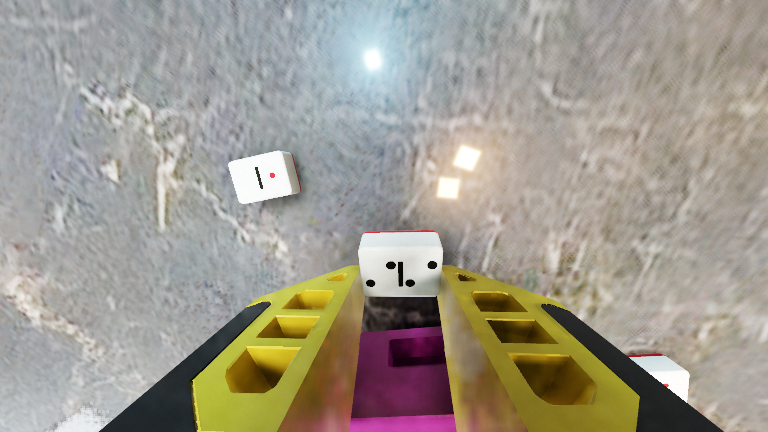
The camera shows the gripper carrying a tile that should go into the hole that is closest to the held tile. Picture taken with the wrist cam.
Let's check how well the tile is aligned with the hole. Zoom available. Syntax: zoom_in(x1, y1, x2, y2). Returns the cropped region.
zoom_in(320, 200, 550, 430)
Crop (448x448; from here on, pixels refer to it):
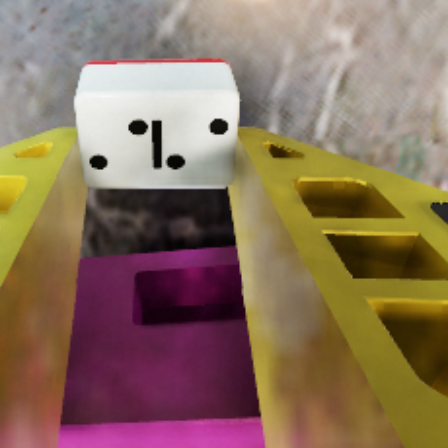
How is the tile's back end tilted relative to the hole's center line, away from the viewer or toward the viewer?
toward
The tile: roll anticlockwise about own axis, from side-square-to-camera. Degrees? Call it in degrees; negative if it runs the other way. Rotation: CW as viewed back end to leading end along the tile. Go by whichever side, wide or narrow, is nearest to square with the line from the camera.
0
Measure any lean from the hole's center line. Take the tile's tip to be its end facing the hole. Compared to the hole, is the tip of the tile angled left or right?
Left.
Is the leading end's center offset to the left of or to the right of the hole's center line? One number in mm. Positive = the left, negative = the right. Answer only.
4.2
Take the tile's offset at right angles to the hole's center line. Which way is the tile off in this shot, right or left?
It's off to the left.
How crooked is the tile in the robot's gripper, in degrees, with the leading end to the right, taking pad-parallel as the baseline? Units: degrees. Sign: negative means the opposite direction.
0
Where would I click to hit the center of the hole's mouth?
[197, 293]
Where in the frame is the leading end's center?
[157, 167]
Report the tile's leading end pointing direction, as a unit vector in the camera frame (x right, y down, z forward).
[0.05, 0.91, 0.42]
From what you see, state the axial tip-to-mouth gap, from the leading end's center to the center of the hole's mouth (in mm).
36.3
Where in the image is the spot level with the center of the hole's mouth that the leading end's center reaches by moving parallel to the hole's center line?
[178, 293]
